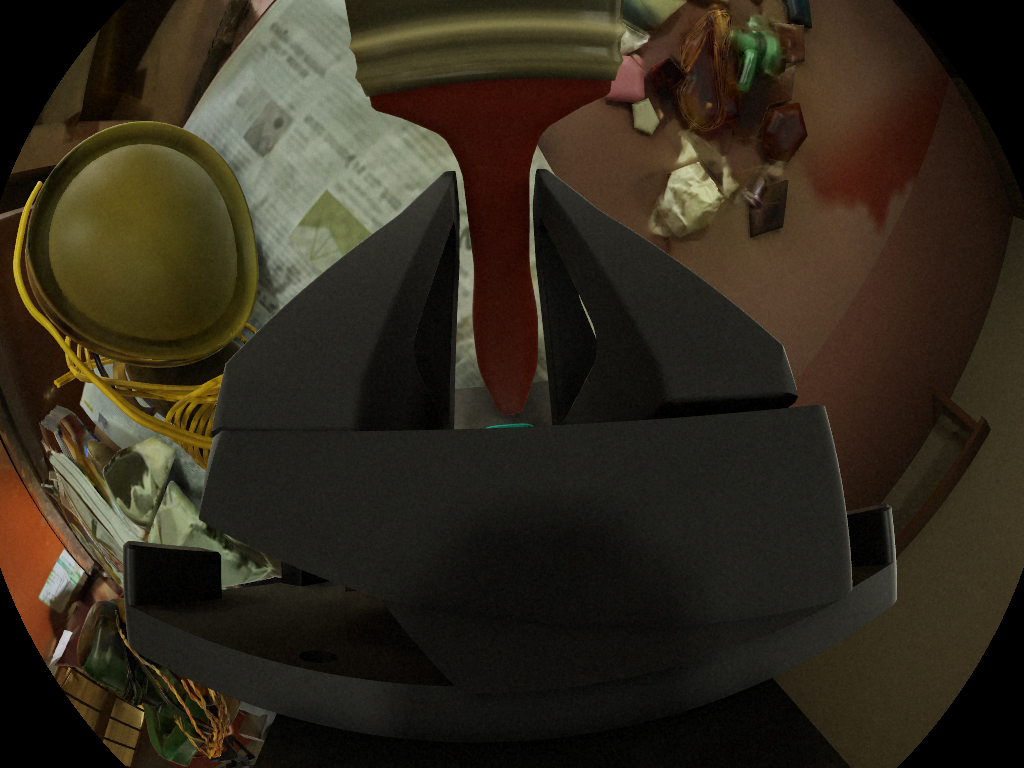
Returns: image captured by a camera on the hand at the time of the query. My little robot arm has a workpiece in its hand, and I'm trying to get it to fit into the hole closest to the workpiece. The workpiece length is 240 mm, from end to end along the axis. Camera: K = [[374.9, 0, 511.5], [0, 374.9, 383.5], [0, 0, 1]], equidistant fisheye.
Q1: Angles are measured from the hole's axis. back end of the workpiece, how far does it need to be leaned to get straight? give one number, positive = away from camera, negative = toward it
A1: +8°

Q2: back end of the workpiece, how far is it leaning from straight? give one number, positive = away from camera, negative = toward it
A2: -8°

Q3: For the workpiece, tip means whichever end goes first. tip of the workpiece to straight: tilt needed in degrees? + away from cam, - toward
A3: -8°

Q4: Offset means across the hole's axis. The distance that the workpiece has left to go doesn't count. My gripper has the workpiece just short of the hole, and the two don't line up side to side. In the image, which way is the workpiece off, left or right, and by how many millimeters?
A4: Right, 2.1 mm

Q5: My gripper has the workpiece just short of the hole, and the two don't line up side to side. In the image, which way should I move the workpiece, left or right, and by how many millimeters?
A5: Left, 2.1 mm

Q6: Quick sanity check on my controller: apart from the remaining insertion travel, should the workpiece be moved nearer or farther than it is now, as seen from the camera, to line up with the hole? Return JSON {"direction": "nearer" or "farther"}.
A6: {"direction": "nearer"}
